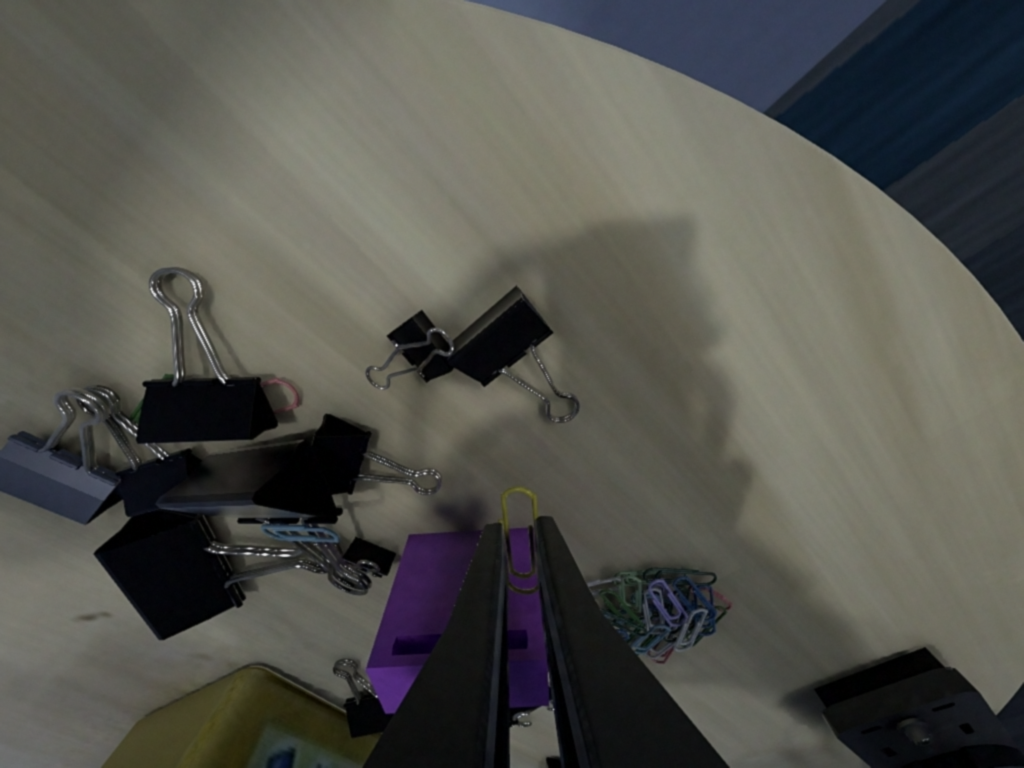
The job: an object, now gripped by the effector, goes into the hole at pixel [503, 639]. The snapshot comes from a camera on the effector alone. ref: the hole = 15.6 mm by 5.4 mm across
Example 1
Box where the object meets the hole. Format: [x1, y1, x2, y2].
[380, 480, 620, 720]
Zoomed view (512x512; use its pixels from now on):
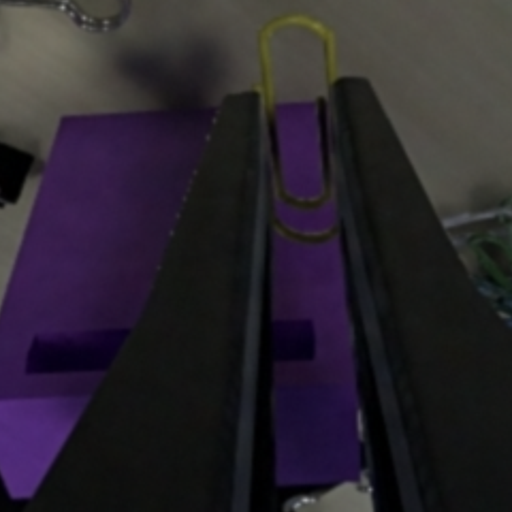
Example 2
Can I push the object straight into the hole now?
No. Tilt the object's back end 3 deg toward the camera, pivoting on its leading end. Turn it 9 deg counterclockwise, as seen from its back end. Shift the object 0.81 cm left and 0.55 cm toward the camera. Then slide it straight in.
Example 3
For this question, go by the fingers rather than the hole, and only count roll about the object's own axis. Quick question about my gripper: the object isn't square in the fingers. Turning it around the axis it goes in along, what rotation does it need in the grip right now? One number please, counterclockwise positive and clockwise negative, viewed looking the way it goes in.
10°
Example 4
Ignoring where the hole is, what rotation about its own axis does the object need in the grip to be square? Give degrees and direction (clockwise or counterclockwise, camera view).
10° counterclockwise
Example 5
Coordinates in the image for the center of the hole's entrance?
(263, 341)
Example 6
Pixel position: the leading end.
(307, 241)
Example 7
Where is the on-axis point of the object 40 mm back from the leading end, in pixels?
(288, 22)
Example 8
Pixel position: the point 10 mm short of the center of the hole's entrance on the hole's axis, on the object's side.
(257, 299)
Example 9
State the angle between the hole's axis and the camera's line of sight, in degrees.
28 deg
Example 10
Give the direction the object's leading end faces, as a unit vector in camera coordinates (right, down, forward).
[0.07, 0.92, 0.38]
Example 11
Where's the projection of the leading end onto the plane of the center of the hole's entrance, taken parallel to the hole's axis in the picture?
(312, 293)
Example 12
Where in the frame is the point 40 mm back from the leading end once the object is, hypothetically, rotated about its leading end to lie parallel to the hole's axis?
(290, 33)
